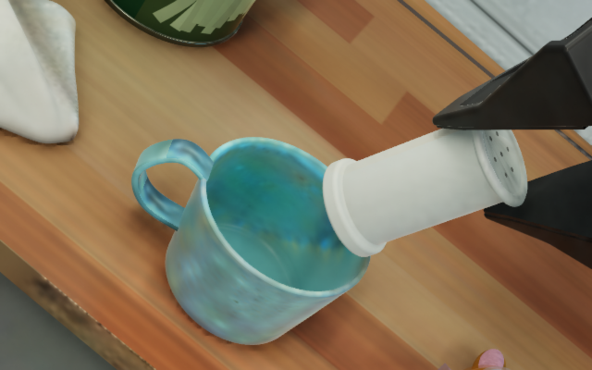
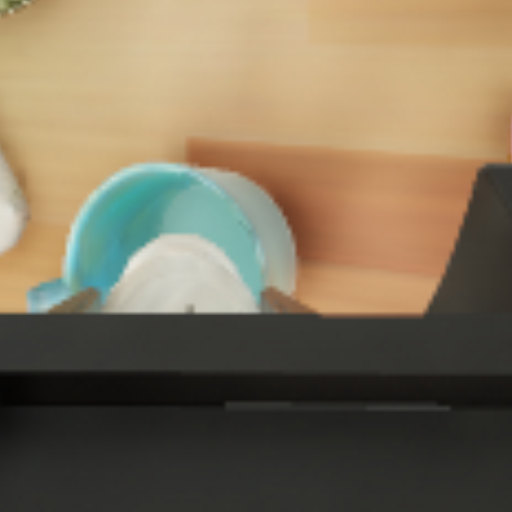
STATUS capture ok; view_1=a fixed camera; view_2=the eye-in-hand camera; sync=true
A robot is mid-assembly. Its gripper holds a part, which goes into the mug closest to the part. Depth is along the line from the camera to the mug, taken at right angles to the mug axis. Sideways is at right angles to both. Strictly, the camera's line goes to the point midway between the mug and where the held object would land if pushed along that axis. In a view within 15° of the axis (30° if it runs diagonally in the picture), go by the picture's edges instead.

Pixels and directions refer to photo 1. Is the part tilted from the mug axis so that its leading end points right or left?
Left
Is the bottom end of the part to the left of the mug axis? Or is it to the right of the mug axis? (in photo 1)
Right
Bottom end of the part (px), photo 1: (348, 210)
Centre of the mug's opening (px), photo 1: (289, 212)
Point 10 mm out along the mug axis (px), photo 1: (305, 193)
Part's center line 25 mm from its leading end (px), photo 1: (422, 183)
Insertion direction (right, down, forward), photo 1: [-0.49, 0.59, 0.65]
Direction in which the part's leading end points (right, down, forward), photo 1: [-0.82, 0.32, 0.48]
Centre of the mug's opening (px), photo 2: (160, 285)
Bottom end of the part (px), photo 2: (180, 303)
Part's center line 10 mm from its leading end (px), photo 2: (180, 310)
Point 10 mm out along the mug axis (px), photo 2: (141, 294)
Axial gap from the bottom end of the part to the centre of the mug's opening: 14.8 mm
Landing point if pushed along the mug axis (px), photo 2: (207, 288)
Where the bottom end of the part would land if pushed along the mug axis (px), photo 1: (323, 238)
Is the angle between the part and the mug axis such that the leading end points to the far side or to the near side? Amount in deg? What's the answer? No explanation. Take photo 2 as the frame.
26° to the far side
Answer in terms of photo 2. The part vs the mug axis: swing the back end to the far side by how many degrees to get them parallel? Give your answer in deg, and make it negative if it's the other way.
26
